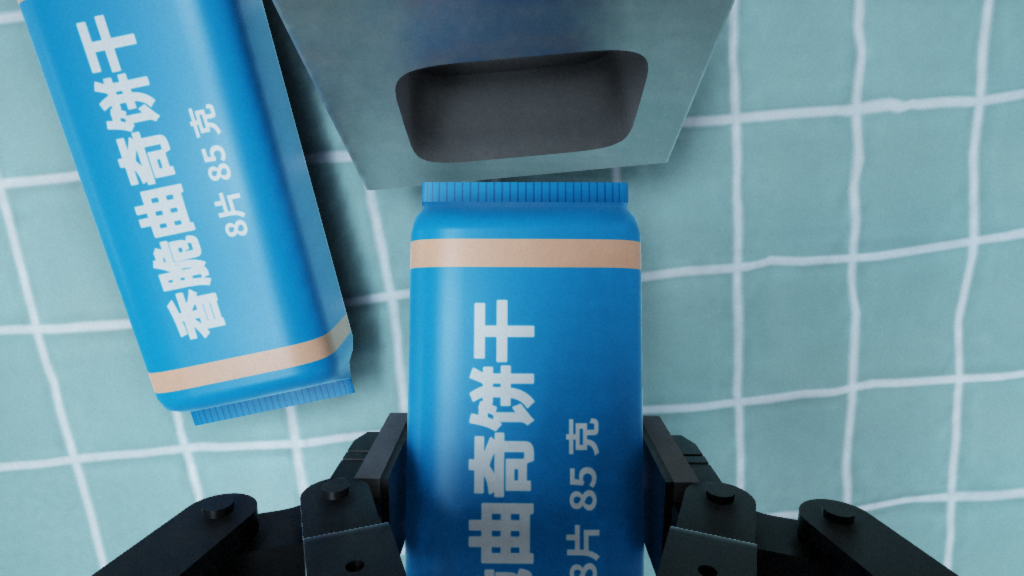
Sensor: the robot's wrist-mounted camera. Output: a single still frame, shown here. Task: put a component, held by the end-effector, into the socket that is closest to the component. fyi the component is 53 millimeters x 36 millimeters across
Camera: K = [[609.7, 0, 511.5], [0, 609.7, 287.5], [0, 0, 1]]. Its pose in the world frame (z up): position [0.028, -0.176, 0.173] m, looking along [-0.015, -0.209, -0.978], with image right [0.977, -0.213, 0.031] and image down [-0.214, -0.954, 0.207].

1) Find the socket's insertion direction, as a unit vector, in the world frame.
[0.10, 0.85, -0.52]
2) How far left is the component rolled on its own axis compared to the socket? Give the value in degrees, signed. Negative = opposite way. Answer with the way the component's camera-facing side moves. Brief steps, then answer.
Across its leading end, its midline runs from (429, 182) to (621, 182)
Matched to the socket, that would run from (429, 182) to (621, 182)
So it's rolled about 0°
Final answer: 0
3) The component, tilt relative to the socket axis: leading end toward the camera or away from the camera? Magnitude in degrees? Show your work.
If it were straight, the component would be seen about 61° from end-on
It's seen about 76° from end-on
Its rear end leans 76 - 61 = 15° away from the camera, so its leading end points toward the camera
Final answer: toward, 15 deg
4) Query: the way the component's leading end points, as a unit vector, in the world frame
[0.22, 0.94, -0.28]
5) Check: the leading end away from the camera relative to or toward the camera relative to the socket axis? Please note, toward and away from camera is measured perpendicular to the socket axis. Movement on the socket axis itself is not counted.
away
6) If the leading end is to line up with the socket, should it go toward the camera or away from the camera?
toward
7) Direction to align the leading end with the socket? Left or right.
right
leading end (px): (525, 182)
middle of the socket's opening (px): (522, 113)
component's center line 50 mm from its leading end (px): (524, 386)
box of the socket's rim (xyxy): [386, 44, 656, 166]
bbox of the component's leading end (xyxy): [428, 181, 621, 183]
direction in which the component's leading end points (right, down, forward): [0.01, -1.00, 0.07]
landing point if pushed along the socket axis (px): (521, 151)
